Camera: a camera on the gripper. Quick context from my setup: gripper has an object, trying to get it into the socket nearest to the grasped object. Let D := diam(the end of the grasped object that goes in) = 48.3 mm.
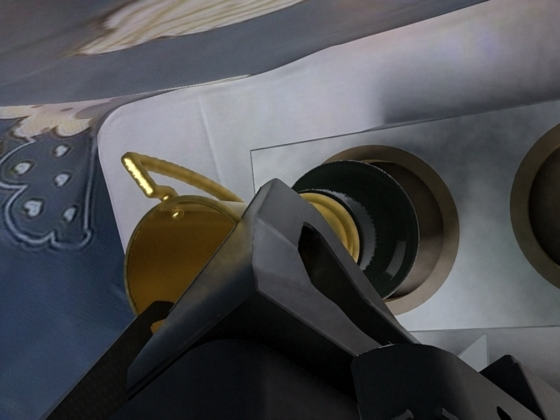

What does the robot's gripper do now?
Tilt the object's rear end 3° toward the top of the picture, pivoting on its leading end. Then guide it straight in.

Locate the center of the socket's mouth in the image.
(370, 231)

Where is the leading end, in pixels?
(345, 234)

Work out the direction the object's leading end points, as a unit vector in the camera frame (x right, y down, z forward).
[0.41, -0.05, 0.91]

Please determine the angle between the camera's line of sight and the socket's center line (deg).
15

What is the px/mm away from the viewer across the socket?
2.7

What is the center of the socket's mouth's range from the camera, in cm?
23.8 cm

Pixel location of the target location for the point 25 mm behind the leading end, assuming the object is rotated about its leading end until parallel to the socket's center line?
(319, 237)

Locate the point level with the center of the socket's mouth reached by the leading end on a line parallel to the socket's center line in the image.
(367, 231)
